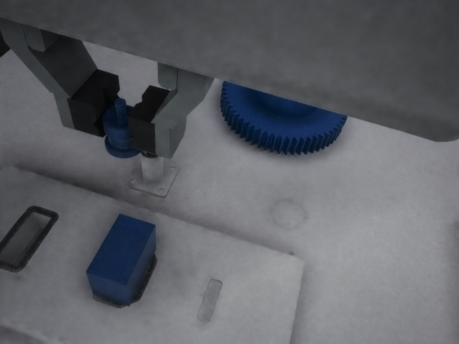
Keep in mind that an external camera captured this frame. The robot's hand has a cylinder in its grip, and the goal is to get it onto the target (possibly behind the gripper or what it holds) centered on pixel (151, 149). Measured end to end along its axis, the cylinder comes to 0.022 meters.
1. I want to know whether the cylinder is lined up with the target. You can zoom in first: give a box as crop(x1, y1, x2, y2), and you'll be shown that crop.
crop(80, 70, 190, 180)
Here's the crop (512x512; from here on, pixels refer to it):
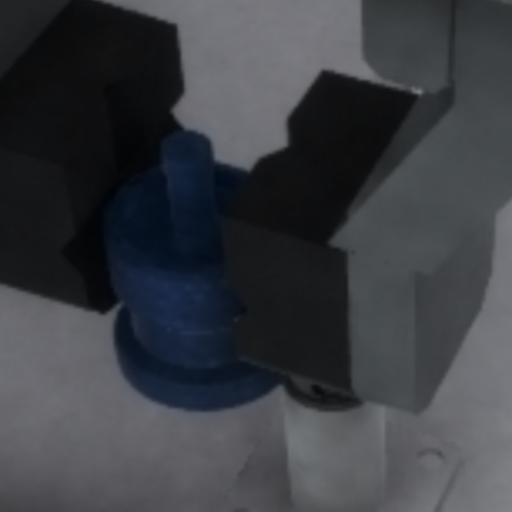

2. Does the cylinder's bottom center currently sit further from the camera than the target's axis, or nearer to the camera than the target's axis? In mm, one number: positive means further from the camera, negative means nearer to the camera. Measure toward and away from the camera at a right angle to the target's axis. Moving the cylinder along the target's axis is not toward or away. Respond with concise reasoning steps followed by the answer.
Bottom at x=209, y=350, target at x=332, y=368
Gap along the axis ≈ 0.1 mm
Pushed straight on, it lands at x=209, y=351
Its miss has a component of 25.1 px further from the camera
Scale that way ≈ 8.97 px/mm
Offset = 25.1 / 8.97 = 2.8 mm
Answer: +2.8

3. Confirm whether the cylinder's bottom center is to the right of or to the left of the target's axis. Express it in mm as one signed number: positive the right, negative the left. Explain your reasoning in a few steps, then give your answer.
Bottom at x=209, y=350, target at x=332, y=368
Gap along the axis ≈ 0.1 mm
Pushed straight on, it lands at x=209, y=351
Its miss has a component of 121.2 px to the left
Scale that way ≈ 12.54 px/mm
Offset = 121.2 / 12.54 = 9.7 mm
Answer: -9.7

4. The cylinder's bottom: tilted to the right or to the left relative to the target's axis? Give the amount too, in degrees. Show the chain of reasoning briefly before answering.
Bottom at x=209, y=350
20 mm back along its center line: x=187, y=164
If it were straight, that would be at x=186, y=163
The difference has a component of 1.0 px to the right
At about 14.07 px/mm, that's 1.0 / 14.07 = 0.1 mm
Its top leans asin(0.1 / 20) = 0° that way
Answer: 0°

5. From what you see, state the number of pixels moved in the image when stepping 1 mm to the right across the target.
12.4
